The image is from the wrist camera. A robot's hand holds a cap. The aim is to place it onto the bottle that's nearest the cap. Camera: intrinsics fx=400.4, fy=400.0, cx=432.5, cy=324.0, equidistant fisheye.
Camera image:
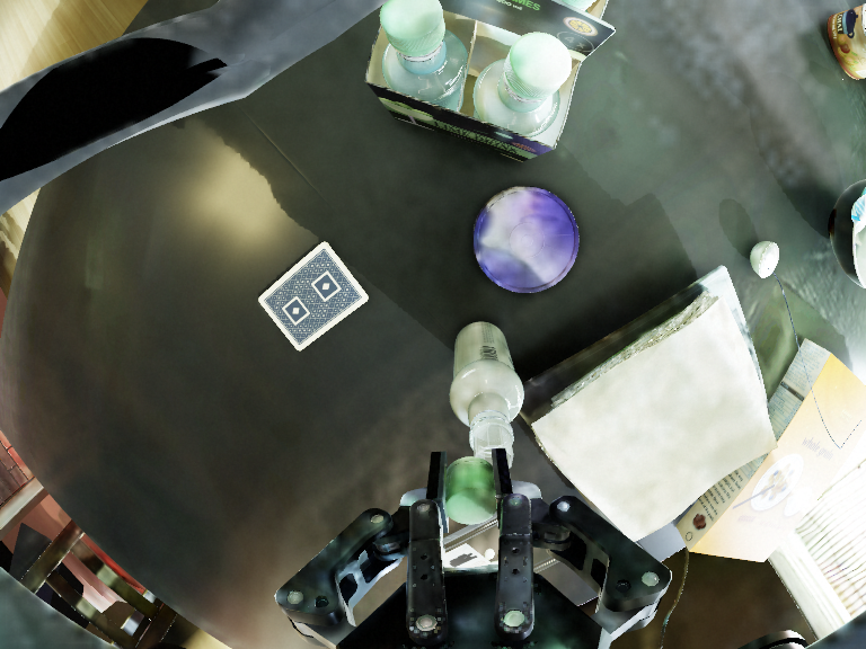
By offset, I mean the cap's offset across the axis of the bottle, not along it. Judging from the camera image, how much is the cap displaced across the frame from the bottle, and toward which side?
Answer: 12 mm toward the left

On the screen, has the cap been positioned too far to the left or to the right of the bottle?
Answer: It has been positioned too far to the left.

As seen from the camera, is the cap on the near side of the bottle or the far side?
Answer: far

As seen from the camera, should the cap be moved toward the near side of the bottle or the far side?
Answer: near

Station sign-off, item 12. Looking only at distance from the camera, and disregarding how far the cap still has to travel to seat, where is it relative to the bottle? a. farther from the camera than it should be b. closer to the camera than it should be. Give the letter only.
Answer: a
